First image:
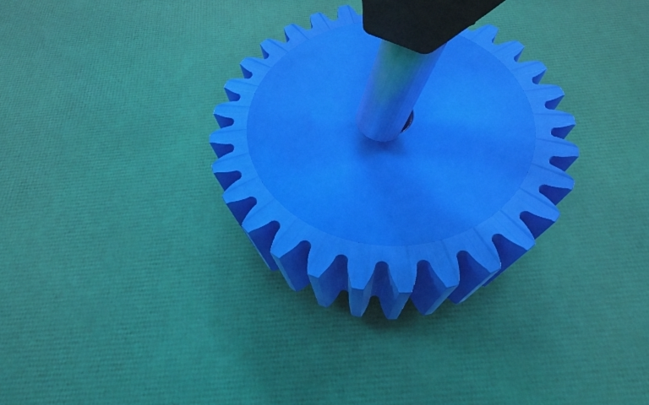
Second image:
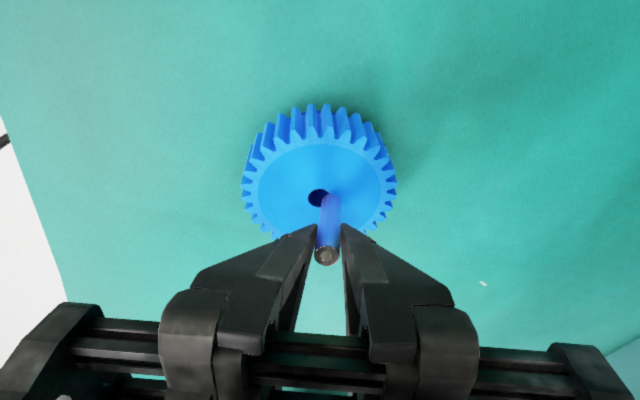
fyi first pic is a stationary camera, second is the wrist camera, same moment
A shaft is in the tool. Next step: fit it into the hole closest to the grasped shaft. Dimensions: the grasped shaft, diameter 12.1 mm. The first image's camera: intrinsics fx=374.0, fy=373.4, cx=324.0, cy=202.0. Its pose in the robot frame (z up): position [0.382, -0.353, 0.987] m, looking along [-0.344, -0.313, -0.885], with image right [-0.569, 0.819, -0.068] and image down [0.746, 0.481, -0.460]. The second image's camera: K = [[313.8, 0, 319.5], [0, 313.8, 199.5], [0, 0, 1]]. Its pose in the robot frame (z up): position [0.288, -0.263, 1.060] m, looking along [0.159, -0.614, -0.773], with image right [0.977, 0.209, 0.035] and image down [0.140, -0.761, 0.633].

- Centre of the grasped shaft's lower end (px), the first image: (378, 123)
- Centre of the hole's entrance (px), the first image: (385, 113)
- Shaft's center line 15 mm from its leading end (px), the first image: (397, 78)
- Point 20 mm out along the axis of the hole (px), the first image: (392, 54)
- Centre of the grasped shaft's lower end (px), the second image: (331, 202)
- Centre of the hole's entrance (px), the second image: (319, 198)
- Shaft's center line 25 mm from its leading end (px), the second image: (329, 223)
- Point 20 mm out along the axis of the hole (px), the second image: (320, 220)
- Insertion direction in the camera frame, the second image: [-0.04, -0.63, 0.77]
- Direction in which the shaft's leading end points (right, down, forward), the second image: [0.08, -0.47, 0.88]
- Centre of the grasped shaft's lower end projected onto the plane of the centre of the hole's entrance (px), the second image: (331, 198)
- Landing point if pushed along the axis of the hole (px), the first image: (377, 133)

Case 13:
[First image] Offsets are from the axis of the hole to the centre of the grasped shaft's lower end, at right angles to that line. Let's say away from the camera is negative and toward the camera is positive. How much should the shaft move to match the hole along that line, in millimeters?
-7 mm

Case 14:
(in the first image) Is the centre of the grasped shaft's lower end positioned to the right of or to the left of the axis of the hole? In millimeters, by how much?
2 mm left

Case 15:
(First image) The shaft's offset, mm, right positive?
-2 mm

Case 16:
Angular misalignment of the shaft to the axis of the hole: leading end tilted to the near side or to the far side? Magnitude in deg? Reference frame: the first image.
3.5 degrees to the near side

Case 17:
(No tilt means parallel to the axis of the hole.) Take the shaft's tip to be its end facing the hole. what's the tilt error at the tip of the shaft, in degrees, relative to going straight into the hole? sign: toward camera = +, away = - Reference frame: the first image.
+3.5°
